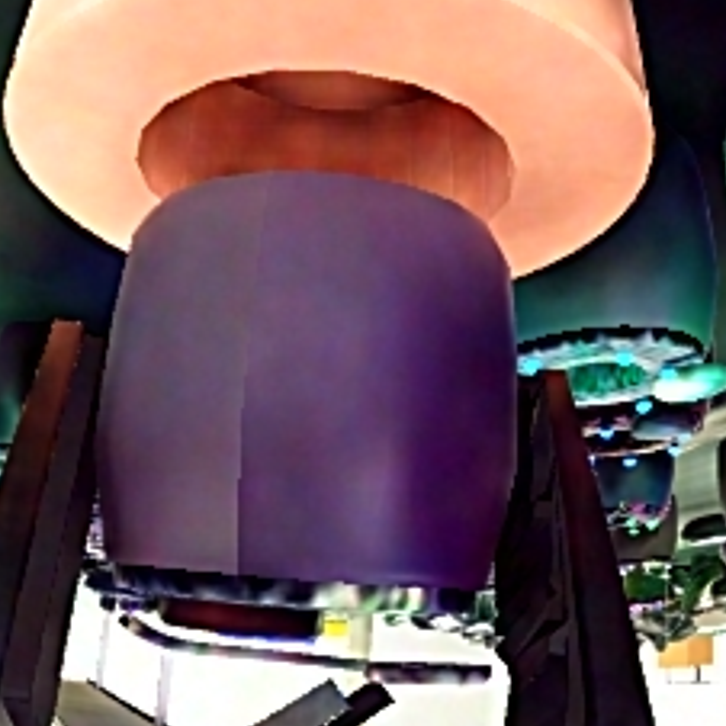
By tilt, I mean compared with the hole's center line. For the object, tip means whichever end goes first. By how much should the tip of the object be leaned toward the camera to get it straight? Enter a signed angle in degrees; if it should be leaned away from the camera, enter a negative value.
-3°

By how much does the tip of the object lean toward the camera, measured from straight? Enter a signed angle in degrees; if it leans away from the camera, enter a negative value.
3°
